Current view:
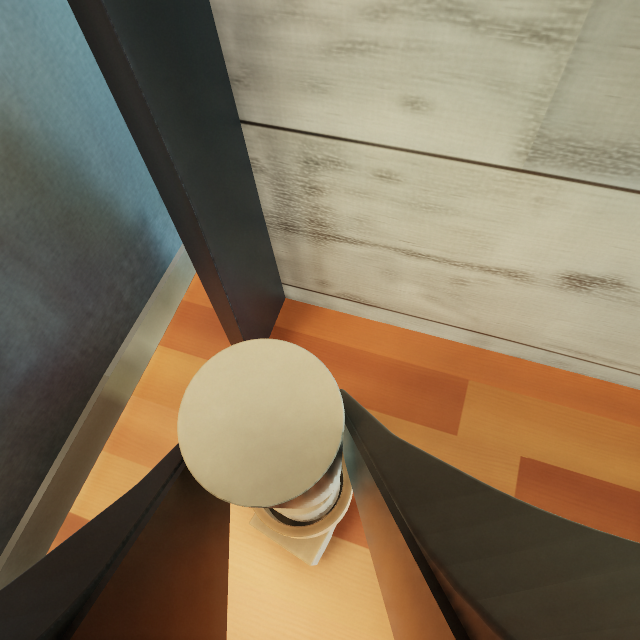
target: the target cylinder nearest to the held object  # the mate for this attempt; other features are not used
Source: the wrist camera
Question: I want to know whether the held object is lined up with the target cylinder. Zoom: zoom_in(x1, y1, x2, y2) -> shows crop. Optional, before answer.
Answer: zoom_in(160, 270, 410, 520)
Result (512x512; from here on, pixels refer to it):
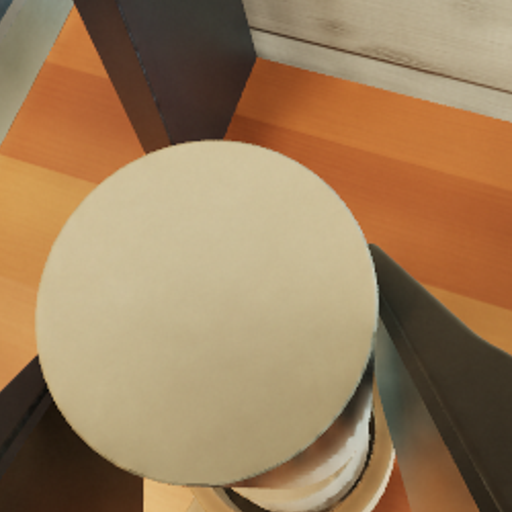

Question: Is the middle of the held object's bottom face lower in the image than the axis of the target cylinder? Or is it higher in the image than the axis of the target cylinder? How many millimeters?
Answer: 2 mm higher

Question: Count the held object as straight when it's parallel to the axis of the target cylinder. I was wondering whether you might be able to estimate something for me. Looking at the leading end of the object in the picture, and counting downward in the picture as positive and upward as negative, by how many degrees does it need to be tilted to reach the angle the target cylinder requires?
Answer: +5°

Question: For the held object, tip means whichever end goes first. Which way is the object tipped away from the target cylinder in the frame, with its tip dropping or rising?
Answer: rising

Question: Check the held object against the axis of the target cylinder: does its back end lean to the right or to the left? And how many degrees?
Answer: 2° right

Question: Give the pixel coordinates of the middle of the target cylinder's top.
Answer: (280, 412)

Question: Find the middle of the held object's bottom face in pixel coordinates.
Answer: (286, 397)

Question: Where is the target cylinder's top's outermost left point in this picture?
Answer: (196, 413)

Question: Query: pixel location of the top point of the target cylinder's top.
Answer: (281, 328)

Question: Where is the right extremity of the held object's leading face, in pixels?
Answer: (371, 396)

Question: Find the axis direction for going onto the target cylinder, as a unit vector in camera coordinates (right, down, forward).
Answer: [0.07, 0.45, 0.89]

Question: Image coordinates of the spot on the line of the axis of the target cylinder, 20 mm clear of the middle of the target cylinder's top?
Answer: (265, 391)

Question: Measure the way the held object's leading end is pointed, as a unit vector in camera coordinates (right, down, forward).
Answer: [0.04, 0.37, 0.93]

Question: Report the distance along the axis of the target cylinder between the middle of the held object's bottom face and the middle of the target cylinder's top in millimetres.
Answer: Can't tell exactly when looking along the axis: probably 1 to 19 mm. A side view would settle it.

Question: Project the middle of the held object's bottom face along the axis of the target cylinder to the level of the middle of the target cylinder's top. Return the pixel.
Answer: (288, 401)

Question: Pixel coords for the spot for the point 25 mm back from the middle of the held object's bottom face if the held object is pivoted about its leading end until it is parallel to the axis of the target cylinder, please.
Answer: (268, 367)

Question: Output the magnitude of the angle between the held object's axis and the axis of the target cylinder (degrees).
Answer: 5
